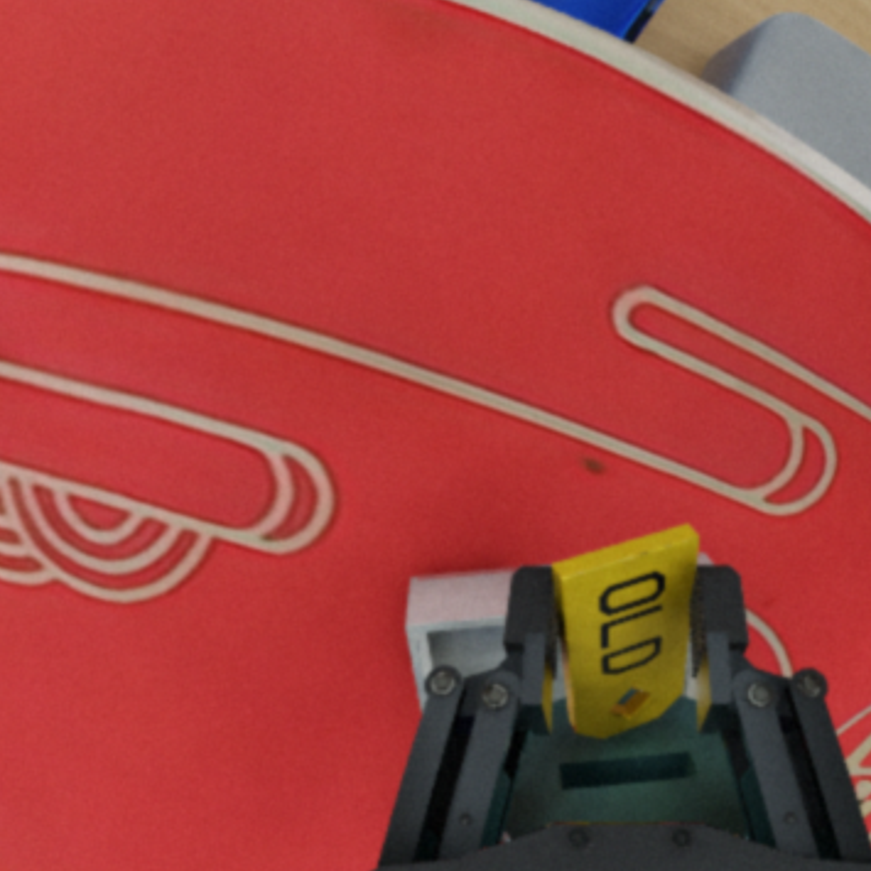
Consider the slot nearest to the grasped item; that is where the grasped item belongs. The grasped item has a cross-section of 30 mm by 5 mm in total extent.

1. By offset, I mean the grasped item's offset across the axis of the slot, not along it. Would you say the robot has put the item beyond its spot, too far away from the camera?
Yes

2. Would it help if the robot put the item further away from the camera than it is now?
No

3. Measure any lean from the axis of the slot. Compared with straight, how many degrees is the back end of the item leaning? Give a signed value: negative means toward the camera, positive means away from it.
-14°

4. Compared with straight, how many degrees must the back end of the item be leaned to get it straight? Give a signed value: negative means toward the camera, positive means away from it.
+14°

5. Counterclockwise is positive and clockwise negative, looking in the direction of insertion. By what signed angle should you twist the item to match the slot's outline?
-17°

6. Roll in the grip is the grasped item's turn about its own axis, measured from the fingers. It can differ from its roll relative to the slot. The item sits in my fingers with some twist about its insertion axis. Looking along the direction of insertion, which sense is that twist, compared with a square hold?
Counterclockwise

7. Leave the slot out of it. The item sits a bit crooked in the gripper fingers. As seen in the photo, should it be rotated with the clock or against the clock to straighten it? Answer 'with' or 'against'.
with

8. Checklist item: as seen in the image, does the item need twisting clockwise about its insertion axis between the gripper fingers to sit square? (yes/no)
Yes
